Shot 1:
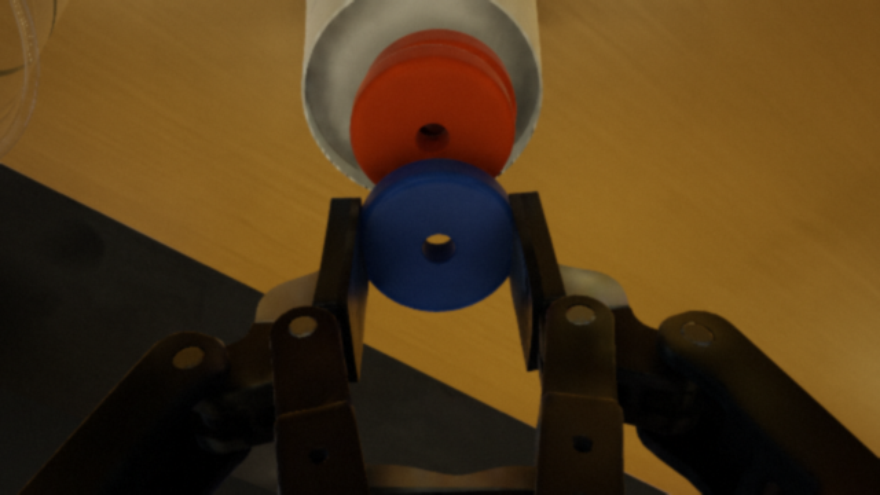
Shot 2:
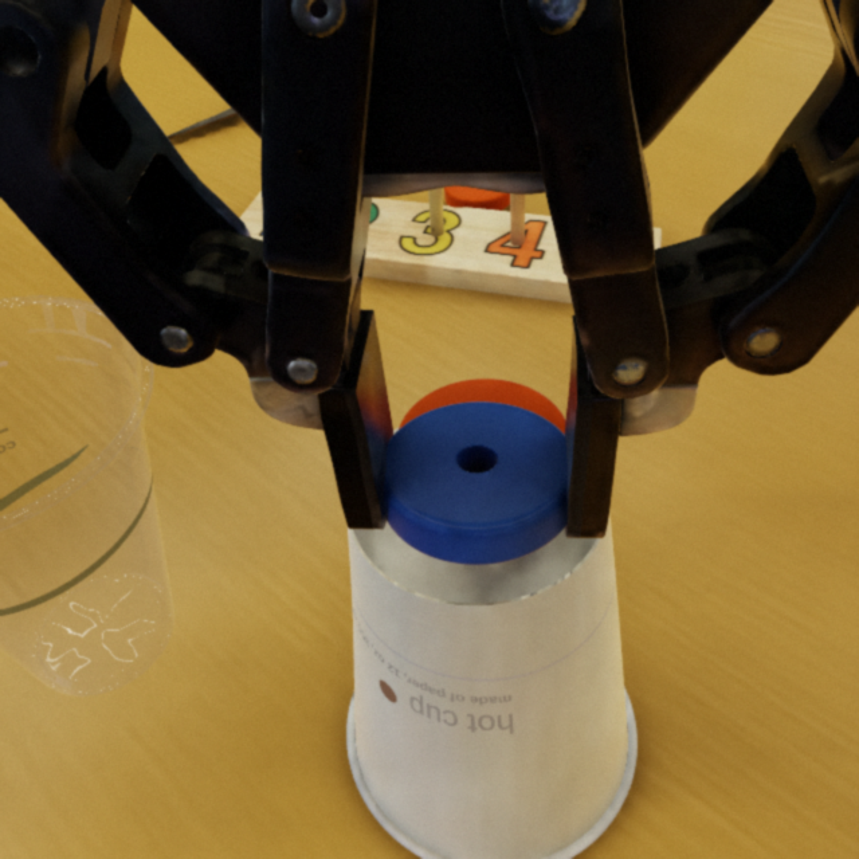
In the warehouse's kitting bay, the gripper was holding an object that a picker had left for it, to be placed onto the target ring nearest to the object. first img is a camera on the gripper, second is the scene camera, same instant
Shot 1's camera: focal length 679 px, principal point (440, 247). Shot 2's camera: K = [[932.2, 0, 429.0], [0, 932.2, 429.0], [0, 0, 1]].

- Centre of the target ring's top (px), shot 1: (432, 139)
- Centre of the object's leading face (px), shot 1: (437, 227)
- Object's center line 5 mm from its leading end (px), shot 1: (438, 238)
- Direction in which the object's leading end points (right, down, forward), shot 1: [-0.03, -0.53, 0.85]
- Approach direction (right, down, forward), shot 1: [-0.03, -0.61, 0.79]
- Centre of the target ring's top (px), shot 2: (482, 433)
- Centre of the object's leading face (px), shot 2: (478, 497)
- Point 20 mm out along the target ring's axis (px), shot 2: (478, 362)
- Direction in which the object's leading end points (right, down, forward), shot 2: [0.06, 0.78, 0.63]
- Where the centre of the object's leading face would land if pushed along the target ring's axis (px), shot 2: (479, 511)
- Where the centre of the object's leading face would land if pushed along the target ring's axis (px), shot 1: (437, 217)

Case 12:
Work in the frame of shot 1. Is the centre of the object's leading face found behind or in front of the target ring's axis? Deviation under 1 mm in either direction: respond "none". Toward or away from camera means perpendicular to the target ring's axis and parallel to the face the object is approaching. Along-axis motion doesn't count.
Behind

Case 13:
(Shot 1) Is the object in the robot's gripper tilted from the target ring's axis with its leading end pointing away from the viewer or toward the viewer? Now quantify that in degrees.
Away, 6°

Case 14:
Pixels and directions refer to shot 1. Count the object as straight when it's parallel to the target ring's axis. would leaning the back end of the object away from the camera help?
yes
